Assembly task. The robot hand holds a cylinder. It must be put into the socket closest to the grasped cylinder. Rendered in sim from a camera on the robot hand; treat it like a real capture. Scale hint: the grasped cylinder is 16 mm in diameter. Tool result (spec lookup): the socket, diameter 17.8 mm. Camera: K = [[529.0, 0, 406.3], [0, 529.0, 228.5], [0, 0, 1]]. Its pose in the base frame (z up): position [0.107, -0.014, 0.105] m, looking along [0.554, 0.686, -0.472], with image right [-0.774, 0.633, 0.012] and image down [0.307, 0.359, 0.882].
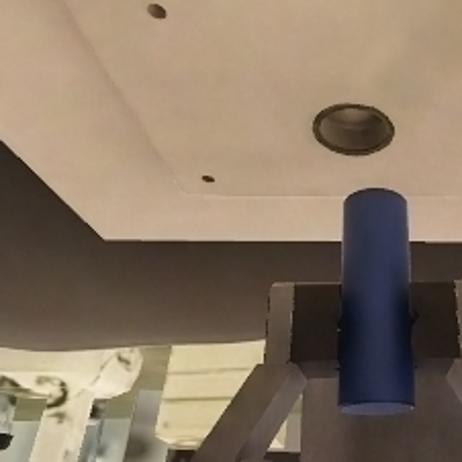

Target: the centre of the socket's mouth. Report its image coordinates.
(354, 131)
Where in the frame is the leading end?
(375, 203)
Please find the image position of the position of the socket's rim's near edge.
(354, 108)
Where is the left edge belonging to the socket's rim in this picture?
(319, 130)
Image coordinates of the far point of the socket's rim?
(353, 152)
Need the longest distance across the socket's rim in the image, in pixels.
68 px
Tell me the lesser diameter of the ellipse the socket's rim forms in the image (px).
43 px
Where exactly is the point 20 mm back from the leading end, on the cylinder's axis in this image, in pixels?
(376, 278)
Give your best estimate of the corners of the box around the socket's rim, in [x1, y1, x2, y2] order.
[319, 109, 387, 152]
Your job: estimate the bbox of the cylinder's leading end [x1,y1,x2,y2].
[343, 186, 407, 219]
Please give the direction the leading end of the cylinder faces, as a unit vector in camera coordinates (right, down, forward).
[-0.04, -0.88, 0.47]
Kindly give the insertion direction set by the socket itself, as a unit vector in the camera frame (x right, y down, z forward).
[-0.01, -0.88, 0.47]
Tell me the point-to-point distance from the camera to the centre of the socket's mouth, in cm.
14.3 cm
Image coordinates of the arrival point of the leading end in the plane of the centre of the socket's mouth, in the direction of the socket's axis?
(376, 136)
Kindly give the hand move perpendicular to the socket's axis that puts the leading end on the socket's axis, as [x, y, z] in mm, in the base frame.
[3.3, -5.2, 0.0]
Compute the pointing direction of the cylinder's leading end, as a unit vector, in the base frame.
[0.02, -0.02, -1.00]
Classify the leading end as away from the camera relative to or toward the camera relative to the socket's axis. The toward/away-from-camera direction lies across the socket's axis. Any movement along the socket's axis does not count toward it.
away
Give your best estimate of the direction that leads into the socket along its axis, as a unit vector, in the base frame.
[0.00, 0.00, -1.00]
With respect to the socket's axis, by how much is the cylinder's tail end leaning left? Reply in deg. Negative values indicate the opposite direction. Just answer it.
-1
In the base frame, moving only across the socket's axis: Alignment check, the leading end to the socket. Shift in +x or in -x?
+x
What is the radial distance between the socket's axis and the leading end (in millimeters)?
6.2 mm
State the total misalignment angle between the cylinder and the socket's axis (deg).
1°
